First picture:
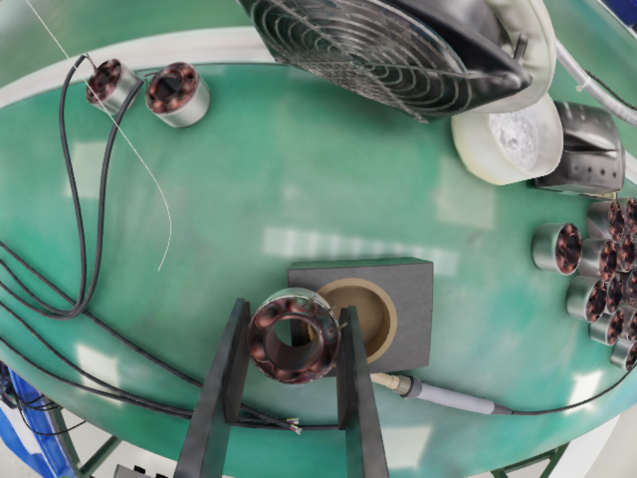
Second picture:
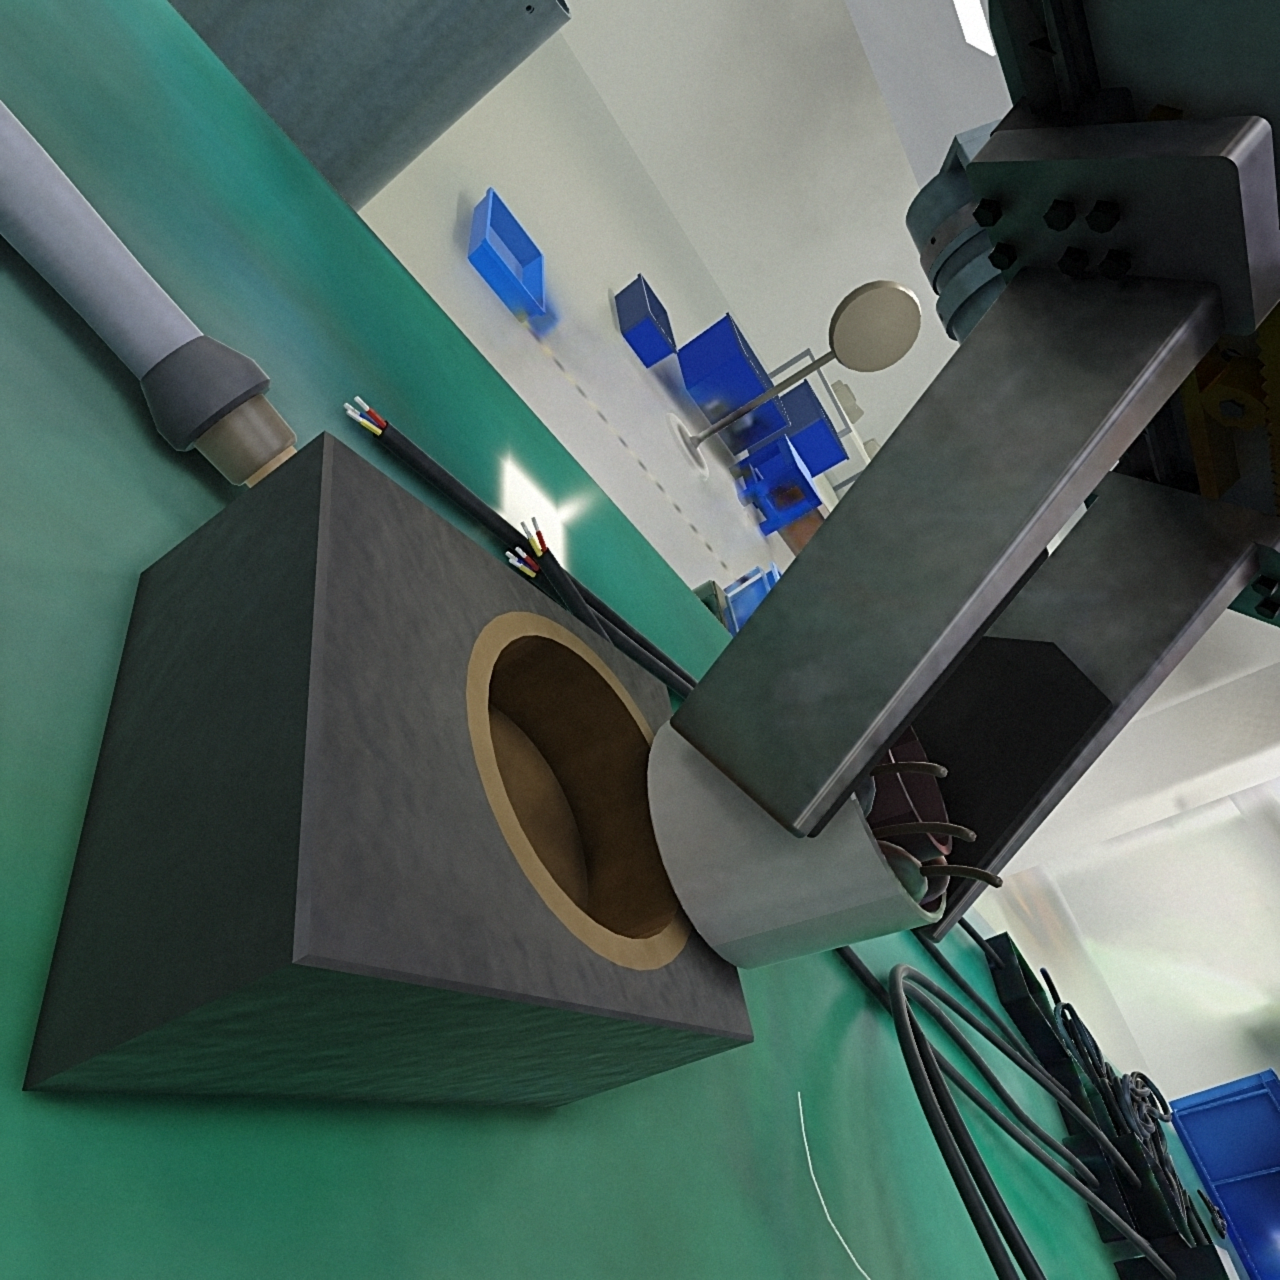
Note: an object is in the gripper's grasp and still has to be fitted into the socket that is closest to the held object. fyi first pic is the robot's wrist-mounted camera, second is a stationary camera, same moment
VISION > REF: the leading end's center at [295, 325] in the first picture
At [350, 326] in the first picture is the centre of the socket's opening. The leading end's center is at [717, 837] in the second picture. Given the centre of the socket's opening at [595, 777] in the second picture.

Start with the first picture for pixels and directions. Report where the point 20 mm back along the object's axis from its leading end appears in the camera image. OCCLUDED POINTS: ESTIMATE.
[294, 334]
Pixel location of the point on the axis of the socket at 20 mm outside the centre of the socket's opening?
[355, 338]
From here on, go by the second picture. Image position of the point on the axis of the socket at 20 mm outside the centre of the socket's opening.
[705, 723]
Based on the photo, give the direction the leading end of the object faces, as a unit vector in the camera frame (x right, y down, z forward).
[-0.82, 0.39, 0.42]
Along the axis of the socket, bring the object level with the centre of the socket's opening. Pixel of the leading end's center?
[699, 845]
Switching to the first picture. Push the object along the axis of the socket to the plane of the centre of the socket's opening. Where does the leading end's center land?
[296, 323]
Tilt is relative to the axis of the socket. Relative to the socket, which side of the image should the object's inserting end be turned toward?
Right
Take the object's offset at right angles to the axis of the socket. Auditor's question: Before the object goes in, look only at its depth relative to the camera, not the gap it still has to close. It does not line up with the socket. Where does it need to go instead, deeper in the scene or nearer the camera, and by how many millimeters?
Deeper in the scene, 5 mm
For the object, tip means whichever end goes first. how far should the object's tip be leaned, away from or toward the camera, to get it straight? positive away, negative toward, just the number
-5°
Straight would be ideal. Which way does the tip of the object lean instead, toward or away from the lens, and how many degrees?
Away from the lens, 5°
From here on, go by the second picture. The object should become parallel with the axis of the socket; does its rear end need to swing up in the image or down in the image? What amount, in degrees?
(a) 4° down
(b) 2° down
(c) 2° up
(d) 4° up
d
